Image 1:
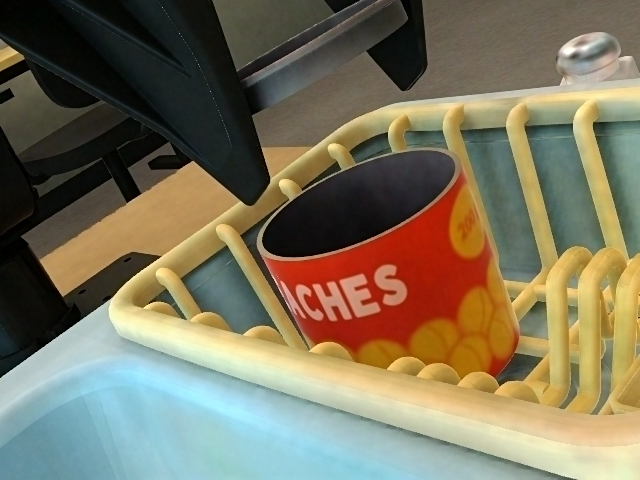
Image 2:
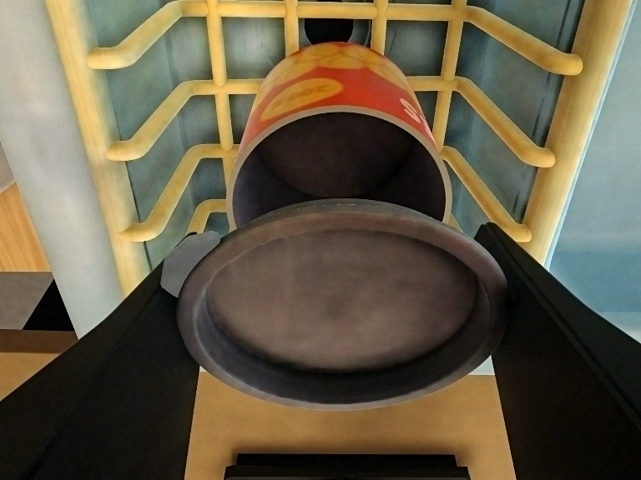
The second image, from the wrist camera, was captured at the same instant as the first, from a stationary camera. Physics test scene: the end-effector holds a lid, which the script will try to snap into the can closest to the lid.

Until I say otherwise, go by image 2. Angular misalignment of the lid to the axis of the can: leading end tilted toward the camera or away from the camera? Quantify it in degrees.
toward, 8 degrees

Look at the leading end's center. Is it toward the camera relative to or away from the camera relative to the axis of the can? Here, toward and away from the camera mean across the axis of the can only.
toward
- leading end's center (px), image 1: (309, 72)
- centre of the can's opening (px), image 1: (357, 201)
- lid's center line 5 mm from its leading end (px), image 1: (300, 55)
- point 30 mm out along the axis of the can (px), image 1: (315, 106)
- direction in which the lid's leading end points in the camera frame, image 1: [0.48, 0.83, 0.27]
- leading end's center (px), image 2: (341, 300)
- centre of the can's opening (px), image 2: (338, 211)
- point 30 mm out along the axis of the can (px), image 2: (342, 282)
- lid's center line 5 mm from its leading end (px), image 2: (342, 319)
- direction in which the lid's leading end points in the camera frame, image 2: [-0.01, -0.70, 0.71]
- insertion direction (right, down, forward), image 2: [0.00, -0.59, 0.81]
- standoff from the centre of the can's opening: 39.3 mm
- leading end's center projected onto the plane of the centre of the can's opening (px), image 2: (336, 202)
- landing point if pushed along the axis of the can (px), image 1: (365, 200)

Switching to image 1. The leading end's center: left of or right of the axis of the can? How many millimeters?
right, 2.2 mm

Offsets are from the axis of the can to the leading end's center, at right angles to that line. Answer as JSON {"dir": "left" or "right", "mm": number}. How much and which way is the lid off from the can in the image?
{"dir": "right", "mm": 2.2}
